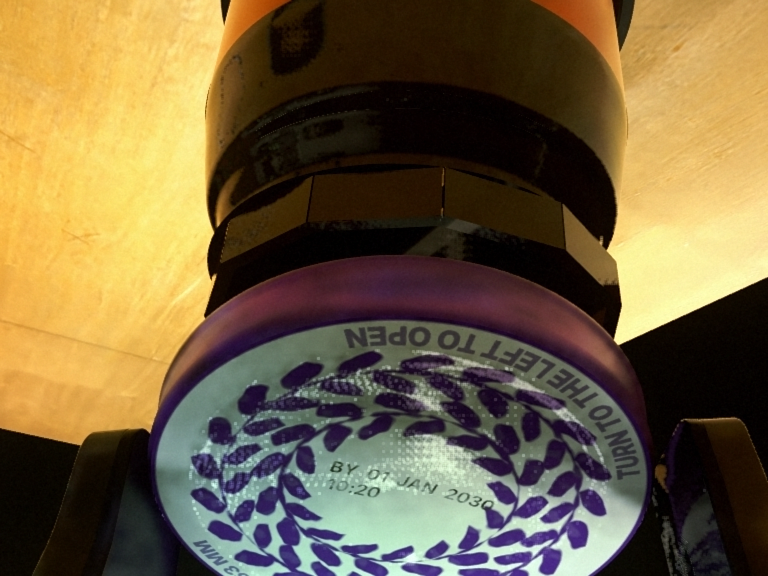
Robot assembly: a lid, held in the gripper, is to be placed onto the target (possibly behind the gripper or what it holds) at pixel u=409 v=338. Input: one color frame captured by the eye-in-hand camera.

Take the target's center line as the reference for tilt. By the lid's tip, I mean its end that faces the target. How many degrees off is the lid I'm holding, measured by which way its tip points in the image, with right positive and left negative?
-2°

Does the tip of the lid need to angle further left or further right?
Further right

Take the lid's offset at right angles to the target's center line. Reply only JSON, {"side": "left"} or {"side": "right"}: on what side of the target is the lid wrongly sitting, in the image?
{"side": "left"}

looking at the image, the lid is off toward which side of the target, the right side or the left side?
the left side

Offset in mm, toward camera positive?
-2.9 mm

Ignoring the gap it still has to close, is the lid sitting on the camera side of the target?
No

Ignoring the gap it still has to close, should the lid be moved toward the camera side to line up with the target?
Yes

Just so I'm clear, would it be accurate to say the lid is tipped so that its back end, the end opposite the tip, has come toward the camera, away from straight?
Yes

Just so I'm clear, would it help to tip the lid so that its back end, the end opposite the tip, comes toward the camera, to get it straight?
No
